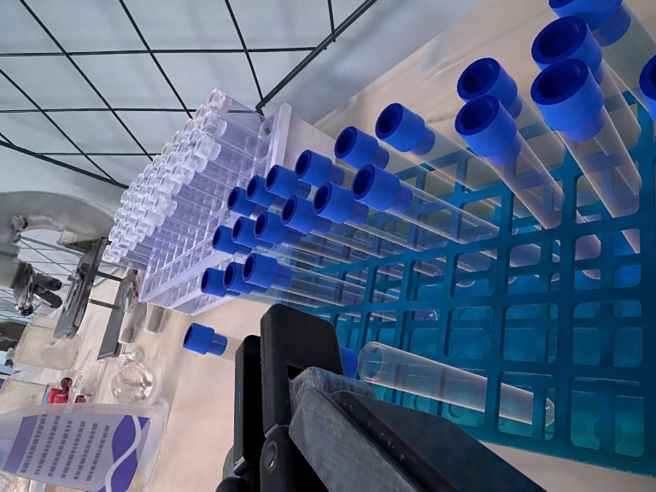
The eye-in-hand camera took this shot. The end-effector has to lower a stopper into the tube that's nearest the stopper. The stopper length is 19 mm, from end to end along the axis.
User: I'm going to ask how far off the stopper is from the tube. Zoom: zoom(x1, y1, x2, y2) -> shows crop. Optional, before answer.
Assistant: zoom(310, 300, 410, 400)
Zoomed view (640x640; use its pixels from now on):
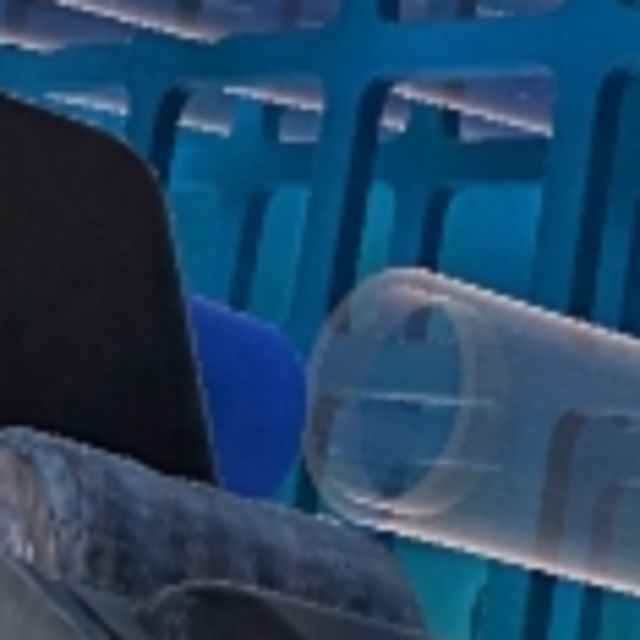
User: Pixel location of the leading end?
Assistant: (254, 433)
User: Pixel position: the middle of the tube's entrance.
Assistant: (386, 393)
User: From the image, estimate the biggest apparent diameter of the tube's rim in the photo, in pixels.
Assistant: 220 px
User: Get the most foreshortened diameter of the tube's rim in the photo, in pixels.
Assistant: 145 px
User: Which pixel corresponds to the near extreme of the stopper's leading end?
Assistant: (306, 447)
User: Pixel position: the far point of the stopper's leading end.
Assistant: (205, 420)
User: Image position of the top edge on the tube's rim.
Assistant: (412, 287)
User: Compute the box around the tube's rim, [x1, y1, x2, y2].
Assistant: [313, 289, 463, 502]
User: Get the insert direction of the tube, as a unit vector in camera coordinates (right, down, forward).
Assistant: [0.77, 0.34, 0.54]
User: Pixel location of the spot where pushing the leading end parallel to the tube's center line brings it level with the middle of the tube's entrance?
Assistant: (281, 440)
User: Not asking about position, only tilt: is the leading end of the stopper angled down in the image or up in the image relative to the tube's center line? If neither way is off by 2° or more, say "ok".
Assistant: down
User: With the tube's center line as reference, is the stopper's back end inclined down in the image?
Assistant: no
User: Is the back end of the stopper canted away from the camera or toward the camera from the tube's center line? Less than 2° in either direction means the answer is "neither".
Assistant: away
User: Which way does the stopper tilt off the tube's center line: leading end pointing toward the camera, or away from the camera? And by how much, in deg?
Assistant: toward, 10°
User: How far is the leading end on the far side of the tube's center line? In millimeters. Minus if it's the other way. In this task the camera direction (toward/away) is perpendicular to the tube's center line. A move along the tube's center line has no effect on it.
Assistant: 6
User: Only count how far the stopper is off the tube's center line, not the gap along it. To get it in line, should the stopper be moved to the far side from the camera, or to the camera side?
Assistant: To the camera side, 6 mm.
